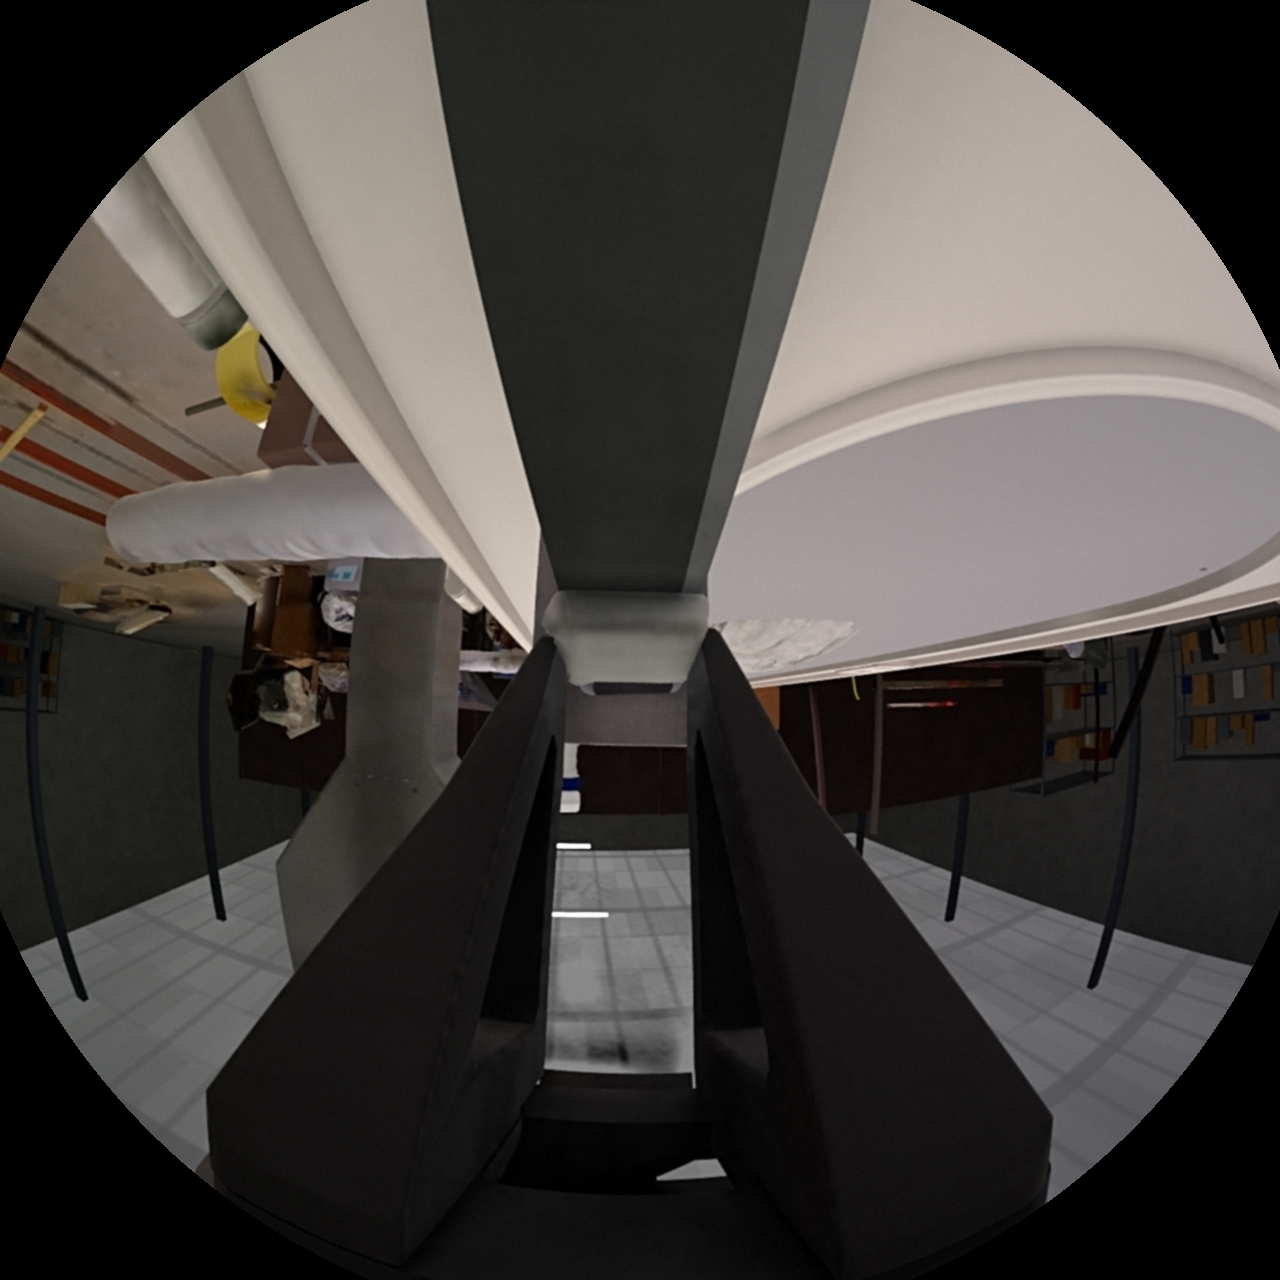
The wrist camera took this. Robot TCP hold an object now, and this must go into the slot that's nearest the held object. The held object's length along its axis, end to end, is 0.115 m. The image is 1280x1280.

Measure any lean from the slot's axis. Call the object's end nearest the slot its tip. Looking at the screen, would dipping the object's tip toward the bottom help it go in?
No
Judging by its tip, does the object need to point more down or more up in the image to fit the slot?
up
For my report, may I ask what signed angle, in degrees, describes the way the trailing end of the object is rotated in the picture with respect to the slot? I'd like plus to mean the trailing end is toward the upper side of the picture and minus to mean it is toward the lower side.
+12°
